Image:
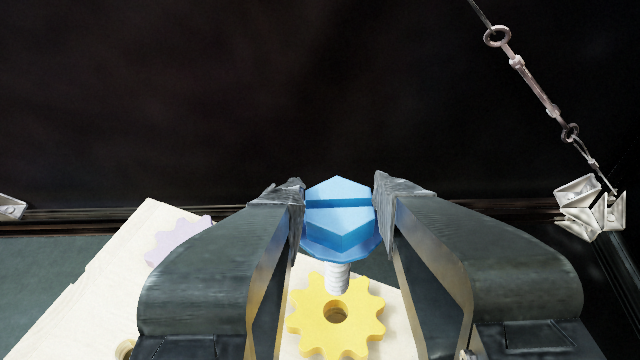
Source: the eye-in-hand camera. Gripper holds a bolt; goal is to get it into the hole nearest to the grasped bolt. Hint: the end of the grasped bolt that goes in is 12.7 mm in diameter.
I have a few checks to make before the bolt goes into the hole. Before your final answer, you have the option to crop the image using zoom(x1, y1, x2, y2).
zoom(220, 180, 400, 360)
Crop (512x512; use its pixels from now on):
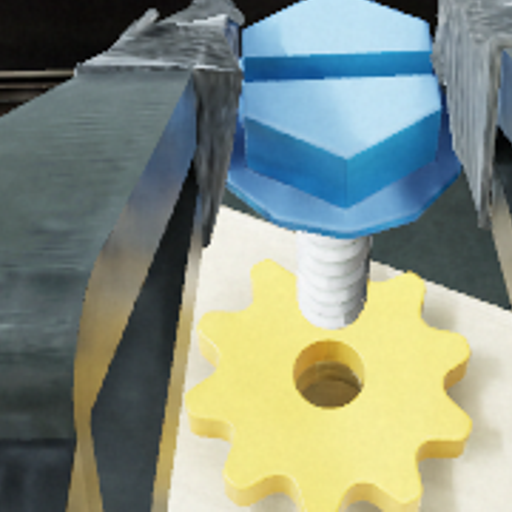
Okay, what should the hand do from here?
Shift the bolt 4.2 mm further from the camera. Then slide it straight in.
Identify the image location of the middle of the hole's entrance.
(329, 373)
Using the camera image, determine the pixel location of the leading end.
(332, 298)
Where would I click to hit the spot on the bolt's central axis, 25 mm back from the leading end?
(335, 213)
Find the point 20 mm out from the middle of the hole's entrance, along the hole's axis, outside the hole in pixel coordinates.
(331, 323)
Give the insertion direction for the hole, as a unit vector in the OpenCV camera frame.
[0.01, 0.66, 0.75]
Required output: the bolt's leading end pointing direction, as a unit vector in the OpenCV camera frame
[0.02, 0.67, 0.74]
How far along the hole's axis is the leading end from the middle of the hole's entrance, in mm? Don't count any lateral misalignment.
37.4 mm
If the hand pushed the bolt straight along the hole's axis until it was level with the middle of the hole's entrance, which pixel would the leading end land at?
(328, 395)
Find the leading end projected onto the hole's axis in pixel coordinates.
(333, 274)
